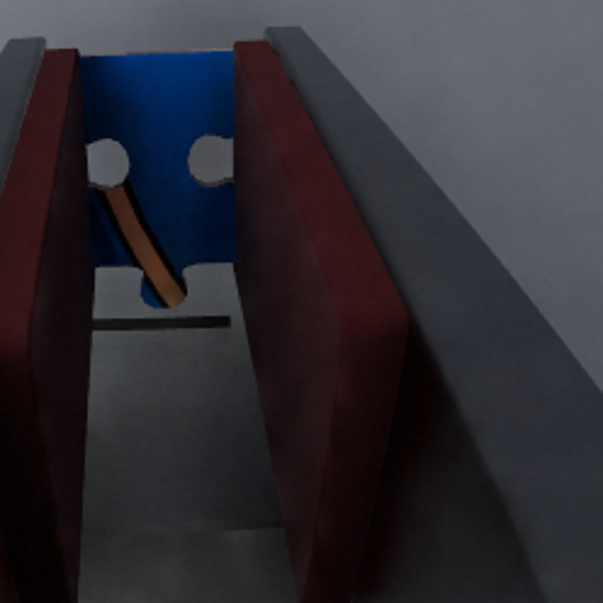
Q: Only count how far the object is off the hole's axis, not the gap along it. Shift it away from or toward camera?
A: Away
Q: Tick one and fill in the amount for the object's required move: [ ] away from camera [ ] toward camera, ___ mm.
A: Away from camera, 10.7 mm
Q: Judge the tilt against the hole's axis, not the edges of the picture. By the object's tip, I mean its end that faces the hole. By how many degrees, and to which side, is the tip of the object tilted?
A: 2° to the right
